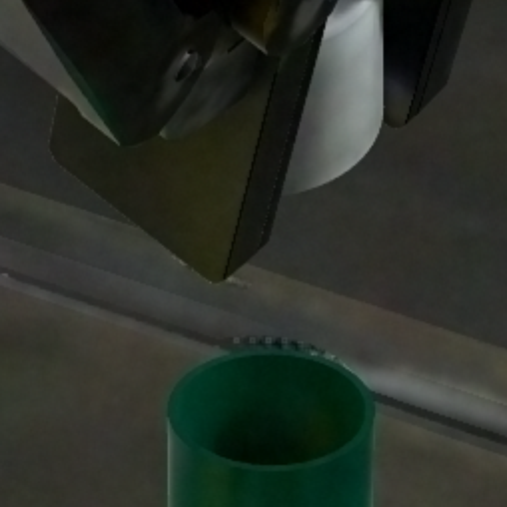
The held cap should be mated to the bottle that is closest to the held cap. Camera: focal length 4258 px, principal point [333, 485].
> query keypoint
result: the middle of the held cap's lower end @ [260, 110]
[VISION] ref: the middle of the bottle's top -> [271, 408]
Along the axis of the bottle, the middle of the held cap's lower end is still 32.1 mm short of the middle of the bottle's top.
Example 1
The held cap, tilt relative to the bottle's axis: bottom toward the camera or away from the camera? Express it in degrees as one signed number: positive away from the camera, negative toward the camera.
12
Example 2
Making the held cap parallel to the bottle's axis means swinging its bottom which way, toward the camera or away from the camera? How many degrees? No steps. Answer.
Toward, 12 degrees
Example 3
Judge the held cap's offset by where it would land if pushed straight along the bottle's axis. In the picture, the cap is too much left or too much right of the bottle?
Too much left
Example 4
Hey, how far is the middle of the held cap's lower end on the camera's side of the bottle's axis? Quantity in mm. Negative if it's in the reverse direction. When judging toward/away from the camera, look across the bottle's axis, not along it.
-3
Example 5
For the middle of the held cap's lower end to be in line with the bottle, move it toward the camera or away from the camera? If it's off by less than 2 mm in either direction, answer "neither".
Toward
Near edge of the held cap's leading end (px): [260, 198]
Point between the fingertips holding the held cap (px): [238, 111]
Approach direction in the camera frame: [-0.02, 0.80, 0.60]
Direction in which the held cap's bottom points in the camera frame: [0.01, 0.65, 0.76]
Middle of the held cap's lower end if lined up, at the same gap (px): [274, 127]
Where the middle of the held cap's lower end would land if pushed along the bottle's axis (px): [258, 391]
